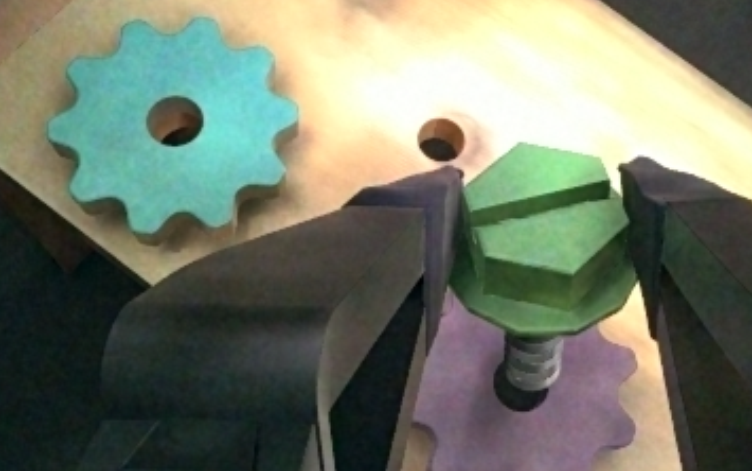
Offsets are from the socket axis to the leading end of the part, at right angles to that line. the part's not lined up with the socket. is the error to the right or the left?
to the right
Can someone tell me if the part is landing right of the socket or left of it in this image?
It's landing right of it.
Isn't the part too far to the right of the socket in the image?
Yes
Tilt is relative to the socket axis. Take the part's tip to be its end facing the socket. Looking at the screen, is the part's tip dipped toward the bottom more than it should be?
Yes
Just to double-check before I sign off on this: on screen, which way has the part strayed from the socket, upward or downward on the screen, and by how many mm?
Upward, 2.3 mm
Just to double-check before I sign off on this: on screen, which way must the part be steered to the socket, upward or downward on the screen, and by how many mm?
Downward, 2.3 mm
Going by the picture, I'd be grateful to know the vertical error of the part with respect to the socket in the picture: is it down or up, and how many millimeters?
Up, 2.3 mm
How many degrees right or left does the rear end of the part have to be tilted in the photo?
9° right.
